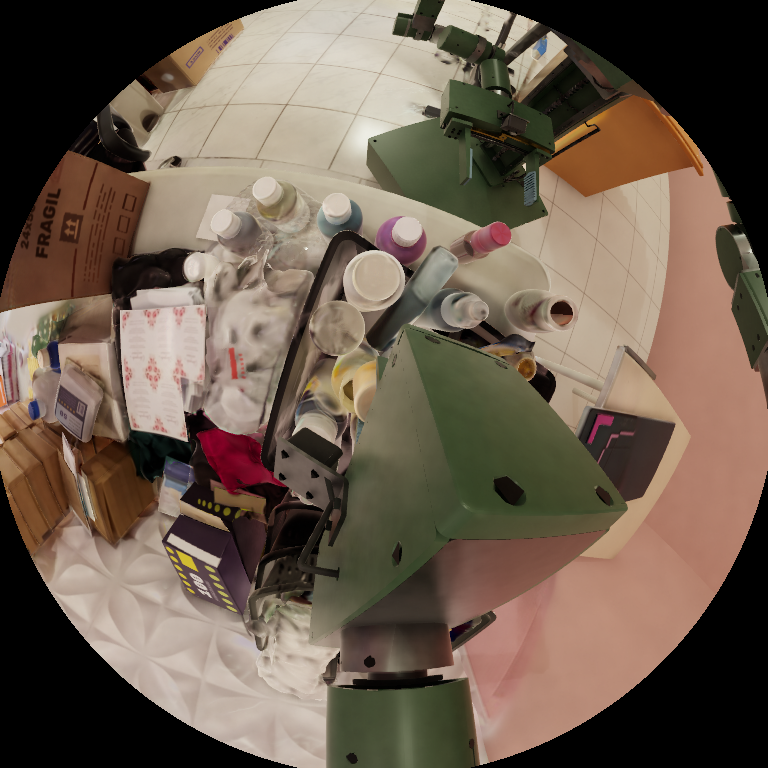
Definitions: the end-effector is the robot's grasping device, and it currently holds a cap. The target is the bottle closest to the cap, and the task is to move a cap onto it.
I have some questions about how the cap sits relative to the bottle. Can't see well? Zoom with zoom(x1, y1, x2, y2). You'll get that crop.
zoom(300, 320, 430, 450)
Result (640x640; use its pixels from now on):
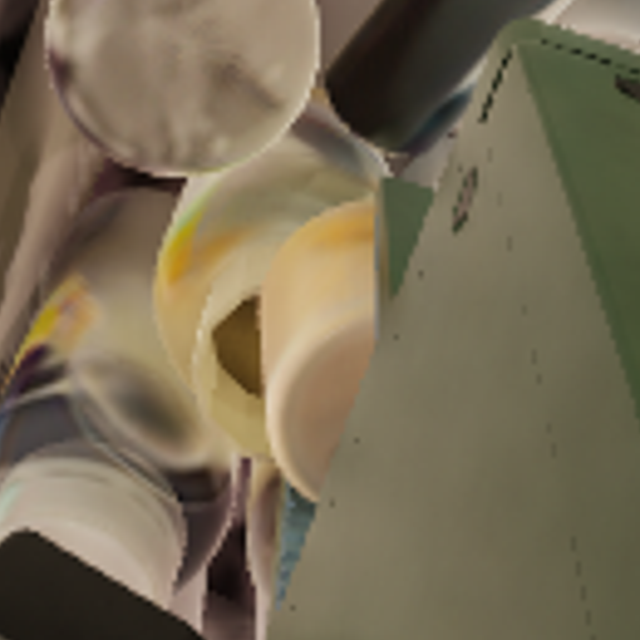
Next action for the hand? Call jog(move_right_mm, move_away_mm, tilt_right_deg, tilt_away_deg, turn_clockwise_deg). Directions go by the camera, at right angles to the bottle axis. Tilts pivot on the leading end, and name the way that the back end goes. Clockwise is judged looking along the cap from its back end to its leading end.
jog(-16.3, 13.3, -1, -14, 0)
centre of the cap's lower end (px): (381, 305)
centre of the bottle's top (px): (290, 376)
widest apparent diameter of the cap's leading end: 244 px
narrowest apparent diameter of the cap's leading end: 208 px
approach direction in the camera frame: [-0.09, -0.28, 0.96]
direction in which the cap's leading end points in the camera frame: [-0.13, -0.51, 0.85]
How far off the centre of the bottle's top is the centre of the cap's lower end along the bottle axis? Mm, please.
Hard to tell at this size: about 0 to 24 mm. A closer look would settle it.
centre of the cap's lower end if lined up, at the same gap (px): (290, 393)
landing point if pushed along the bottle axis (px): (378, 291)
